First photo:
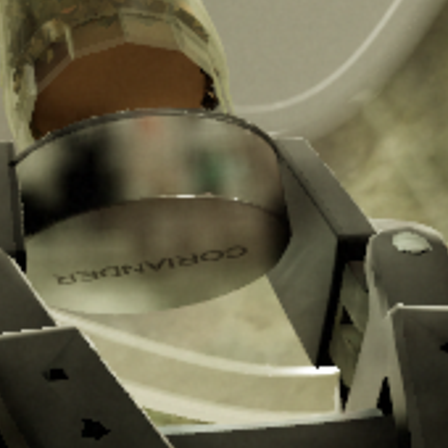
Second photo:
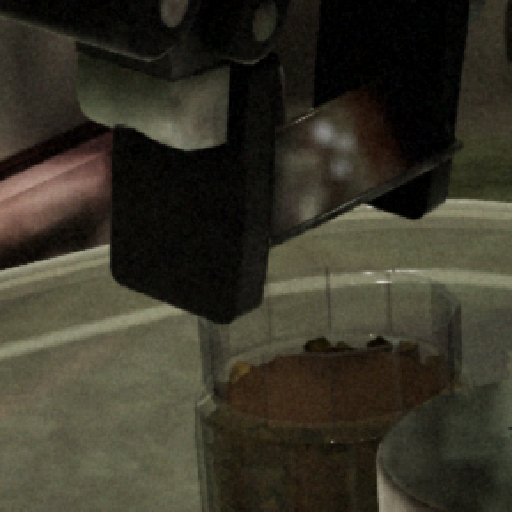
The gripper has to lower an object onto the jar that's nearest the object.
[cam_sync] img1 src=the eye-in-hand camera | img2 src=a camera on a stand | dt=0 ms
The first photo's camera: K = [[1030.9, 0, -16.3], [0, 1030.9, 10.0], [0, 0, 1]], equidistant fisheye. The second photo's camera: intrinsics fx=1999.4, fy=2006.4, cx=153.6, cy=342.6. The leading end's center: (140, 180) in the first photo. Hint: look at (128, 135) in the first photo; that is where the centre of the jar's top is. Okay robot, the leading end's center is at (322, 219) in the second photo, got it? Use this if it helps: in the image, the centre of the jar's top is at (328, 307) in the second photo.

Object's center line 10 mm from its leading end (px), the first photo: (146, 237)
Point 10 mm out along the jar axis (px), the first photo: (137, 168)
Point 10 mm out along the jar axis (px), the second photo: (324, 241)
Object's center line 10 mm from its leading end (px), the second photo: (292, 155)
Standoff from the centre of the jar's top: 13.4 mm
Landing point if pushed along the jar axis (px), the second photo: (328, 307)
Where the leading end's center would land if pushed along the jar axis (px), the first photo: (128, 135)

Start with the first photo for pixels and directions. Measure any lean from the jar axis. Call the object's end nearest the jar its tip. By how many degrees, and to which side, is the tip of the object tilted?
7.3° to the right

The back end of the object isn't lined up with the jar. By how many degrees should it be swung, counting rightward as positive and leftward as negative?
+7.3°

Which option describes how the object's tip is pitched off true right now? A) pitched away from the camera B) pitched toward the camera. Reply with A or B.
B

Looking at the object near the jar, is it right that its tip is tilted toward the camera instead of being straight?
Yes

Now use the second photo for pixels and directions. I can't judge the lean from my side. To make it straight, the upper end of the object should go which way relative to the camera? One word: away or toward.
toward

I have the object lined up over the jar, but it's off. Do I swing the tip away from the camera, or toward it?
Away from the camera.

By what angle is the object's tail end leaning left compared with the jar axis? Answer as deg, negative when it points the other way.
21.5
